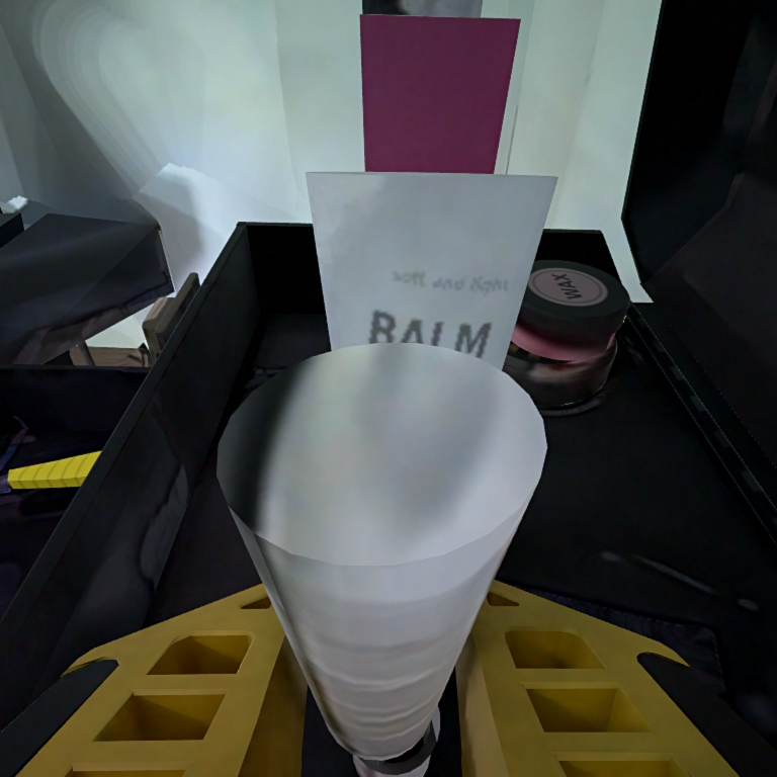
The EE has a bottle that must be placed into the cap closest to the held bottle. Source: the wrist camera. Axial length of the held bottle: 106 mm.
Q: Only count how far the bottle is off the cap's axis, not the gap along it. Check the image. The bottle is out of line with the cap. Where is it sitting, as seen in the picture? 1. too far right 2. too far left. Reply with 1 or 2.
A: 2
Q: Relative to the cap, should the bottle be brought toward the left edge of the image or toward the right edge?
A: It should be brought toward the right edge.
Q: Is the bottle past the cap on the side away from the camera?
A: No
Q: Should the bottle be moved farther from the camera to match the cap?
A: Yes
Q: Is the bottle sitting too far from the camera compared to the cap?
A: No
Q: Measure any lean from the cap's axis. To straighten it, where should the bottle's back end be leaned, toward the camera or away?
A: It should be leaned away from the camera.
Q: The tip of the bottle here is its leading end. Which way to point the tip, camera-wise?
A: Toward the camera.
